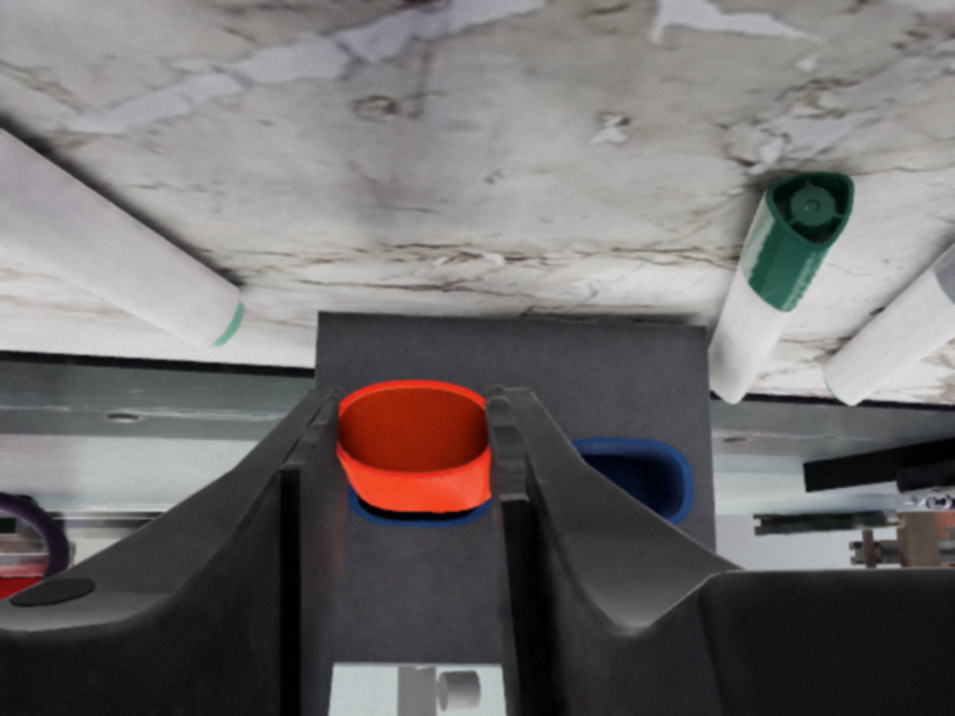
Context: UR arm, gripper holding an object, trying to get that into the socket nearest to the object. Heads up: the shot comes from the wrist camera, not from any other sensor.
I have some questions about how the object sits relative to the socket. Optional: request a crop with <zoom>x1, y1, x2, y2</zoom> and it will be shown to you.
<zoom>270, 340, 550, 620</zoom>
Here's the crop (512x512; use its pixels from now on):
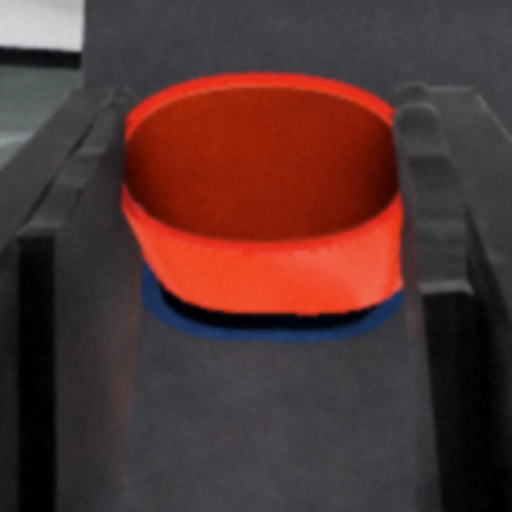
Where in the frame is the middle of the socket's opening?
(273, 253)
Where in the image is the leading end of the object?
(283, 230)
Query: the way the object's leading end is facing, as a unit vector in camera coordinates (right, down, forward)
[0.00, 0.30, 0.96]
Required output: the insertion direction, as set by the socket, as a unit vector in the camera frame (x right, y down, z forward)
[-0.08, 0.23, 0.97]
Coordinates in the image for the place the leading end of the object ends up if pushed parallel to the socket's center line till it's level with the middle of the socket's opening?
(277, 254)
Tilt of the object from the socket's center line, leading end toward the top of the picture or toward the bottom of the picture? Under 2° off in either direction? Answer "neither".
Down
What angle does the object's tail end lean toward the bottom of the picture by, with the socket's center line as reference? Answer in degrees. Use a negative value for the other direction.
-4.0
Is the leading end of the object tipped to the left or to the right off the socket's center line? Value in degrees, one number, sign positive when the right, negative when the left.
4.8
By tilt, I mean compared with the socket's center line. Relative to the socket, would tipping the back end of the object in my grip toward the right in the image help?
Yes
